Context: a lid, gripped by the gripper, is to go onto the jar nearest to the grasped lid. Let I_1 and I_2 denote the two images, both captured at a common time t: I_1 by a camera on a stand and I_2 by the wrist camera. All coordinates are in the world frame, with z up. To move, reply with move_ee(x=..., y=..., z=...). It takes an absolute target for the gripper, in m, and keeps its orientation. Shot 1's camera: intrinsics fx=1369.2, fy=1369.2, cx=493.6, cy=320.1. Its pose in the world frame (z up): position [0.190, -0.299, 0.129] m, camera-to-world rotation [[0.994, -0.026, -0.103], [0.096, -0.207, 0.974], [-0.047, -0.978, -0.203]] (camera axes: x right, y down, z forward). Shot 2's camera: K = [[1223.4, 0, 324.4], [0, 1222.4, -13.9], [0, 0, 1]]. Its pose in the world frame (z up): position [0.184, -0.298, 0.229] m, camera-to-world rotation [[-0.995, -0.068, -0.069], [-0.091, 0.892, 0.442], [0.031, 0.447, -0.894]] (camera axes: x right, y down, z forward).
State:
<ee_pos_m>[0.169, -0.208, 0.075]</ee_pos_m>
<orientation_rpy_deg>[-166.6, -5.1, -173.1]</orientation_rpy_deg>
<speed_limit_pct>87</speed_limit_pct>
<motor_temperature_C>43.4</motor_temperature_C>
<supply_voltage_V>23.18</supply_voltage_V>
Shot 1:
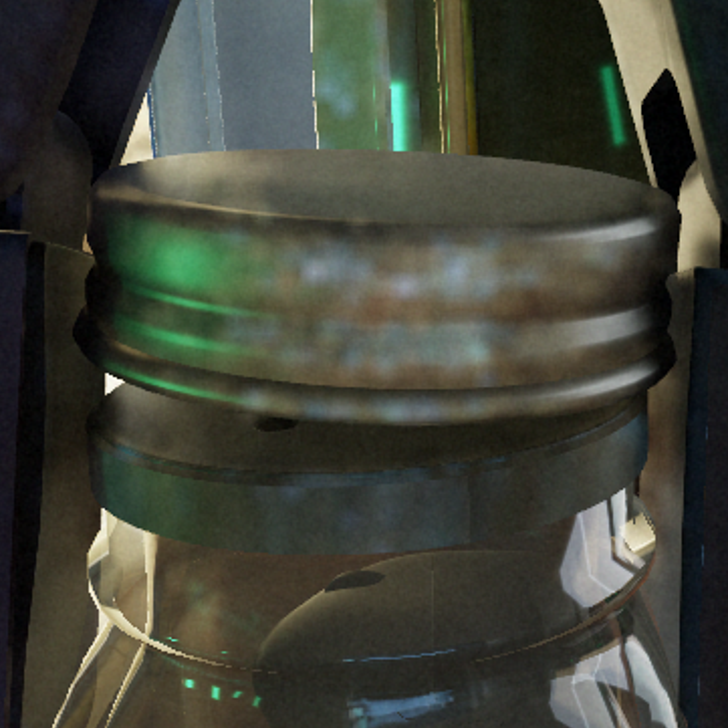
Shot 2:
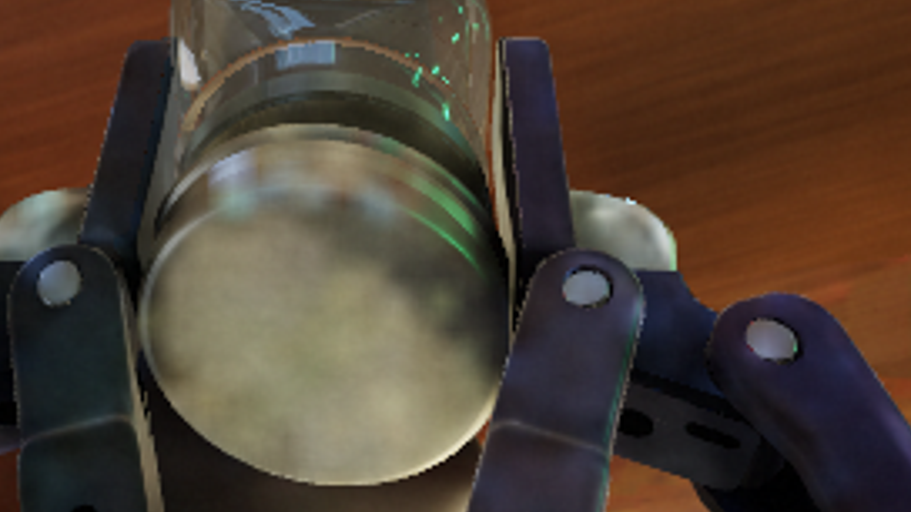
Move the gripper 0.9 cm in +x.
move_ee(x=0.178, y=-0.208, z=0.075)
